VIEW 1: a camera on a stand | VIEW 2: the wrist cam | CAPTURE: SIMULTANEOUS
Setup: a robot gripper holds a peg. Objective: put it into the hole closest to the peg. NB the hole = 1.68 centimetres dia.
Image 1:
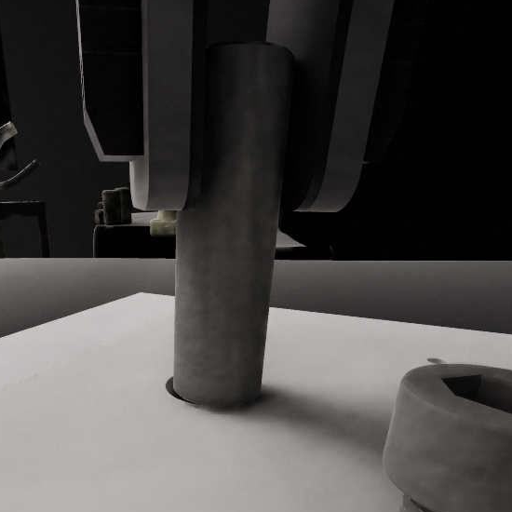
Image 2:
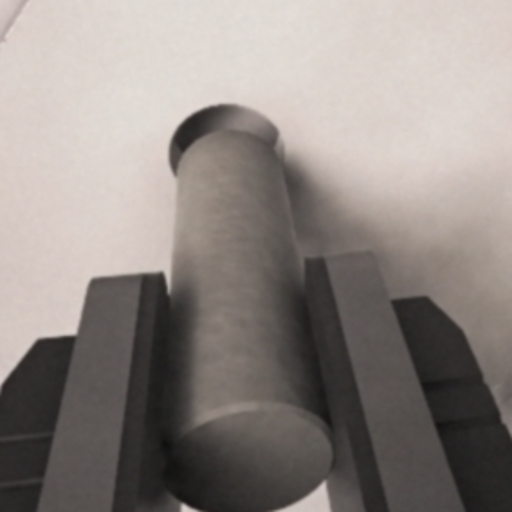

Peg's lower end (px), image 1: (216, 389)
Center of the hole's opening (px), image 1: (211, 385)
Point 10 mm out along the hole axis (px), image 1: (213, 333)
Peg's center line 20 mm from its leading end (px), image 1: (223, 276)
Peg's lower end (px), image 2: (230, 174)
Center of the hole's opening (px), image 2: (227, 156)
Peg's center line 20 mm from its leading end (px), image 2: (235, 258)
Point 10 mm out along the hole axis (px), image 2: (229, 194)
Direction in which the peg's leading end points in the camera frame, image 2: [-0.14, -0.51, 0.85]
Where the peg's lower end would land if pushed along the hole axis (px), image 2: (230, 172)
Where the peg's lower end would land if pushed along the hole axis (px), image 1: (216, 391)
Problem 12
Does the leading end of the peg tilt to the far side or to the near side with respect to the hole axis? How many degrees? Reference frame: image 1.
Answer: 1° to the near side
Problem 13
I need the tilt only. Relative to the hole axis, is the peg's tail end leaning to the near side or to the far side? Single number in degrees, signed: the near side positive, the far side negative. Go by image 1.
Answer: -1
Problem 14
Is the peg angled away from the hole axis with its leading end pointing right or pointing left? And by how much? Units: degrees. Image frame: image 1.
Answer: 1° left
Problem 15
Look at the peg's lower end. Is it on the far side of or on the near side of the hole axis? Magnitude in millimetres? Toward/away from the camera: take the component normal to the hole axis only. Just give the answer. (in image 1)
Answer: 3 mm to the near side
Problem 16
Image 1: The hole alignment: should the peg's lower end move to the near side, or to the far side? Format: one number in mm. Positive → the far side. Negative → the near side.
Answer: +3
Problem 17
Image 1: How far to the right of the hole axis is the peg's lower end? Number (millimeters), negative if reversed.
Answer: +1
